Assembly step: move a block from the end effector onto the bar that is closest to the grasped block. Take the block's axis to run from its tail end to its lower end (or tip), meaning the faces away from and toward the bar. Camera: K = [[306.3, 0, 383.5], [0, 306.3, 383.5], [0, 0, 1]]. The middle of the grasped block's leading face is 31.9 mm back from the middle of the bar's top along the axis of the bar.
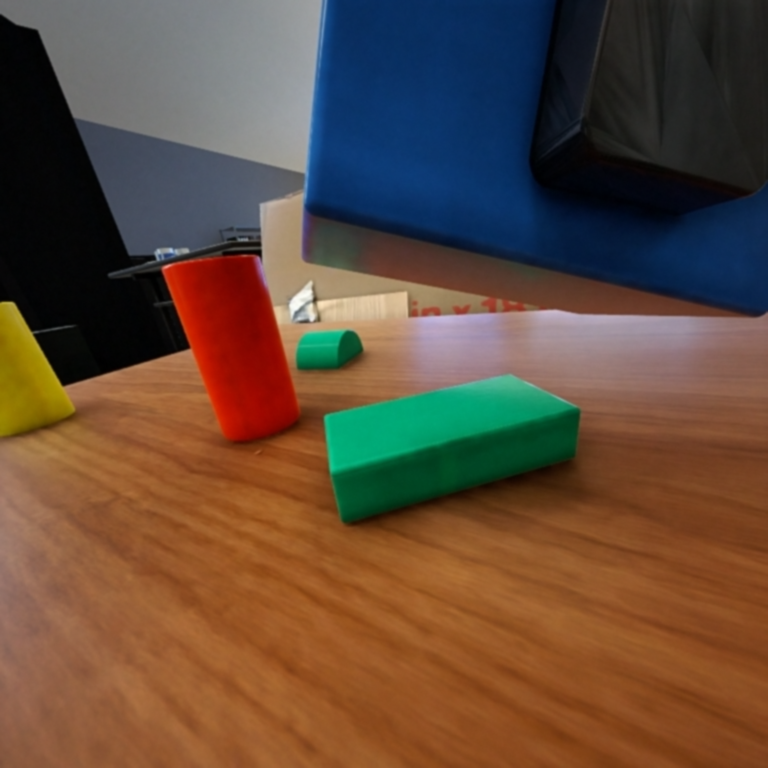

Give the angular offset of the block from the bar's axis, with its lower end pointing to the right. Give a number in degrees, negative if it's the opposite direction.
-13
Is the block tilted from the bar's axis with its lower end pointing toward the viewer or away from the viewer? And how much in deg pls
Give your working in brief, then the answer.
If it were straight, the block would be seen about 84° from end-on
It's seen about 98° from end-on
Its tail end leans 98 - 84 = 14° away from the viewer, so its lower end points toward the viewer
Answer: 14 deg toward
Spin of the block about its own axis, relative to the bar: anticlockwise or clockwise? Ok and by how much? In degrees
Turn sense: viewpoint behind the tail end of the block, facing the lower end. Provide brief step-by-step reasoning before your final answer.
Across its lower end, its midline runs from (300, 245) to (650, 316)
Matched to the bar, that would run from (300, 246) to (654, 316)
So it's rolled about 1° anticlockwise
Answer: 1 deg anticlockwise
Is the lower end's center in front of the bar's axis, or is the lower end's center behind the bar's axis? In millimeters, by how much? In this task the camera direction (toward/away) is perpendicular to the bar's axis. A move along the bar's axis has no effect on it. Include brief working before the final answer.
Lower end at (506, 287), bar at (440, 411)
Gap along the axis ≈ 31.9 mm
Pushed straight on, it lands at (505, 464)
Its miss has a component of 52.0 px toward the viewer
Scale that way ≈ 2.34 px/mm
Offset = 52.0 / 2.34 = 22.2 mm
Answer: 22.2 mm in front
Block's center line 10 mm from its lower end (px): (522, 215)
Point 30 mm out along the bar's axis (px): (431, 293)
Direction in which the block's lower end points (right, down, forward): [-0.14, 0.97, 0.20]
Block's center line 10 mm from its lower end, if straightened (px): (507, 212)
